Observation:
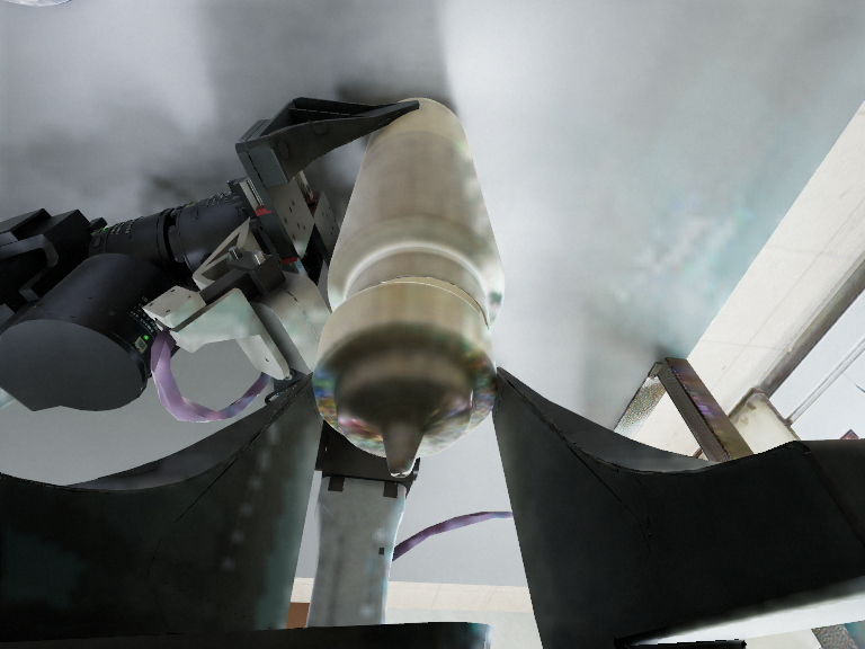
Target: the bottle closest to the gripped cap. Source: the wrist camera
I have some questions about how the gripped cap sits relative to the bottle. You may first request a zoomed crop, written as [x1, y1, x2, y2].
[250, 210, 590, 550]
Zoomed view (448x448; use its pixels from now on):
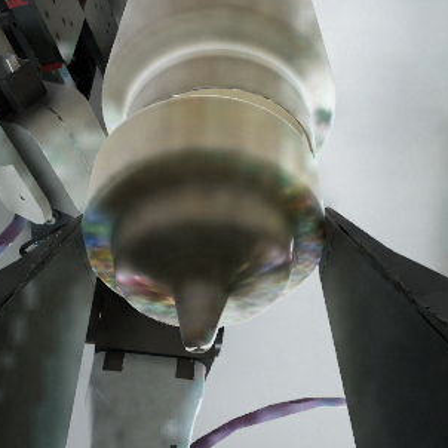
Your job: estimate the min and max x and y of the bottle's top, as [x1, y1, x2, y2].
[120, 84, 316, 236]
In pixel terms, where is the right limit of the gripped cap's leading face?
(316, 188)
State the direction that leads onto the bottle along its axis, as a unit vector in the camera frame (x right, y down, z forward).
[-0.02, -0.62, 0.78]
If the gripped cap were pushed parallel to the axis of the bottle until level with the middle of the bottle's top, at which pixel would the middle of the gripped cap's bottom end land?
(206, 175)
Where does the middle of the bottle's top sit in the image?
(218, 168)
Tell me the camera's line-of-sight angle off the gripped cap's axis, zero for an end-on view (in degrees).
42
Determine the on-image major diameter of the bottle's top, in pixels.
196
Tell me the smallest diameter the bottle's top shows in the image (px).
151
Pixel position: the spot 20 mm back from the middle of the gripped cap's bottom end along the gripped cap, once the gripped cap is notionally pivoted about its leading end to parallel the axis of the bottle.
(203, 243)
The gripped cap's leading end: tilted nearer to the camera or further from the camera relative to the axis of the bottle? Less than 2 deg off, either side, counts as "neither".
neither
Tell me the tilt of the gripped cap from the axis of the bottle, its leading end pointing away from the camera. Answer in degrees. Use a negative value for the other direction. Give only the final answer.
0
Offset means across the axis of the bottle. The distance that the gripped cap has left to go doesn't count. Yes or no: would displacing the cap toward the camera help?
Yes
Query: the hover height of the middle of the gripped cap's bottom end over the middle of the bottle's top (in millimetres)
5
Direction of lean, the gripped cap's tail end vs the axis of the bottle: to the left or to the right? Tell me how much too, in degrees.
1 deg right
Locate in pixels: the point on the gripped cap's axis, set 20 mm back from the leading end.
(205, 244)
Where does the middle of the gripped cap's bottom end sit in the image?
(205, 187)
